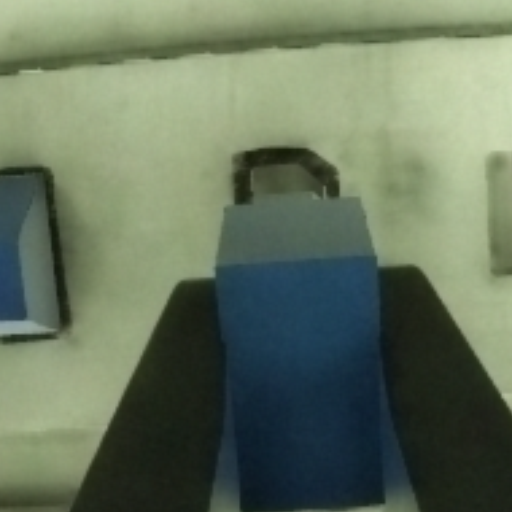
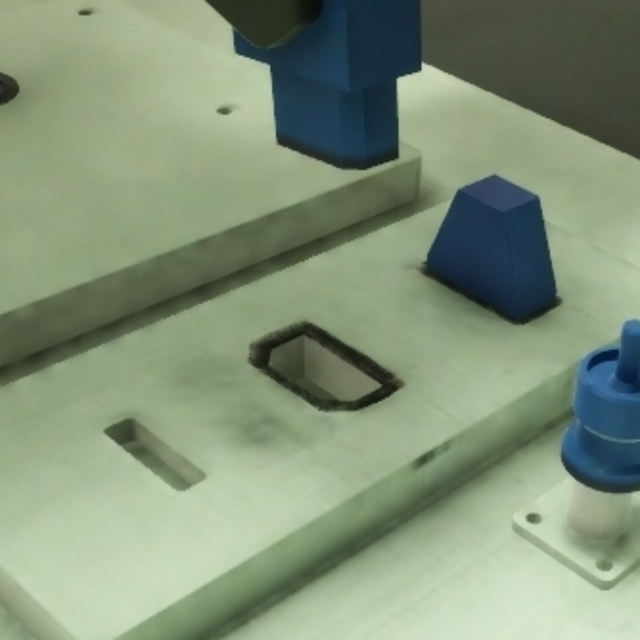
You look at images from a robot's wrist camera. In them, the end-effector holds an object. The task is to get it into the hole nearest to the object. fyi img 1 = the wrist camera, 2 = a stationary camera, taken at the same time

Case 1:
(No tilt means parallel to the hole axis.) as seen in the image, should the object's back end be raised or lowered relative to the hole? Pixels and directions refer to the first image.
it should be raised.
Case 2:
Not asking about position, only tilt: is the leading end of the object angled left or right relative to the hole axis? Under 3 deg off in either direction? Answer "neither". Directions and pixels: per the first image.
neither
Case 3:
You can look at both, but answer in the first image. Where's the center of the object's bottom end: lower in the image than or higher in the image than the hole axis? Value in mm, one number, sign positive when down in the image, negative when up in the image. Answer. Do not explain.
-2.9
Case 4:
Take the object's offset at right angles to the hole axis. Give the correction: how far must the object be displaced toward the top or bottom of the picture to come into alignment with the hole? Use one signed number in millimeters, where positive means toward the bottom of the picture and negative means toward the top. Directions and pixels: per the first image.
+2.9 mm
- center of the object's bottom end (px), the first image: [298, 273]
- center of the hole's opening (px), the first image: [292, 232]
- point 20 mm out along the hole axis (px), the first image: [297, 266]
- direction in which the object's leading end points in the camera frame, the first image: [-0.04, -0.33, 0.94]
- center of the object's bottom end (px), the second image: [332, 149]
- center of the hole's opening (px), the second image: [319, 368]
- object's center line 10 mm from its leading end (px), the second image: [327, 69]
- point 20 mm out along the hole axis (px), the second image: [317, 249]
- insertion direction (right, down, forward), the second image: [-0.09, 0.77, 0.63]
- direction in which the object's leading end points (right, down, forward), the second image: [-0.03, 0.83, 0.56]
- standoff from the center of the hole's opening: 35.6 mm
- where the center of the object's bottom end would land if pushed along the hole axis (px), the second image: [333, 377]
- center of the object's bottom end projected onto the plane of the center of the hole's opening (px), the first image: [289, 211]
